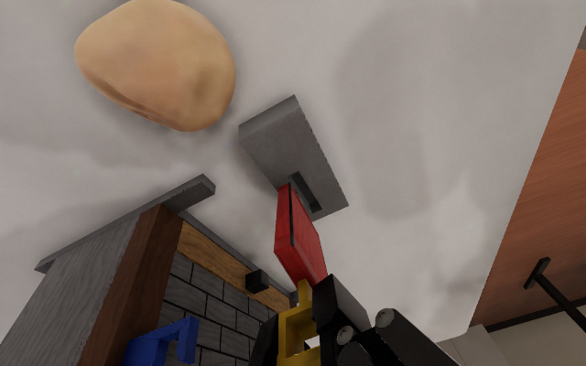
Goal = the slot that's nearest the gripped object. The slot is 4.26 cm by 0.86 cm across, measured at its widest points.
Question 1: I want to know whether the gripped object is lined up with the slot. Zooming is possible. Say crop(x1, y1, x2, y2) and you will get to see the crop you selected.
crop(180, 46, 500, 366)
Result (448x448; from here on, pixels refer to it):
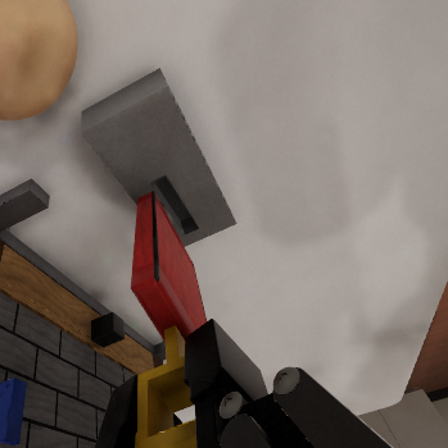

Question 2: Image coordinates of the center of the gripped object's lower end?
(166, 231)

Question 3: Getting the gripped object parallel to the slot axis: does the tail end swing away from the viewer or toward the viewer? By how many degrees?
away, 22°

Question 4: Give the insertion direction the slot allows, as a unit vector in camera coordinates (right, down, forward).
[-0.16, -0.64, 0.75]

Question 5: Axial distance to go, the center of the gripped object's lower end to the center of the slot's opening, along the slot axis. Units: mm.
14.8 mm

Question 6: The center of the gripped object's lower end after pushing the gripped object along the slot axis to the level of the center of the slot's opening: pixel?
(161, 209)

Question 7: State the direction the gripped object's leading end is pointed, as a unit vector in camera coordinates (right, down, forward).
[-0.03, -0.34, 0.94]

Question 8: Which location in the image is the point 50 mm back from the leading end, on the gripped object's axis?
(174, 300)

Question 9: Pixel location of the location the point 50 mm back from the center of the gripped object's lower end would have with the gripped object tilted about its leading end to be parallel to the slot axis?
(191, 335)

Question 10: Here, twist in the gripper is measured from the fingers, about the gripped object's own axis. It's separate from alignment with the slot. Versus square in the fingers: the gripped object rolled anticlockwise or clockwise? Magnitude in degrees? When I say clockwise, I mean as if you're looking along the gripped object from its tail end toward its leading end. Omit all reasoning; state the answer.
clockwise, 15°

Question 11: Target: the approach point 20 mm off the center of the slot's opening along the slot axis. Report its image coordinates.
(184, 237)

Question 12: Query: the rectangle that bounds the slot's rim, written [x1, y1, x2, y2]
[148, 174, 199, 235]

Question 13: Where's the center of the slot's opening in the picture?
(175, 207)

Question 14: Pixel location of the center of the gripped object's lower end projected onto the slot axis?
(182, 229)

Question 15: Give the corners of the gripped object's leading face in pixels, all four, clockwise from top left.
(137, 197), (153, 189), (193, 263), (178, 270)
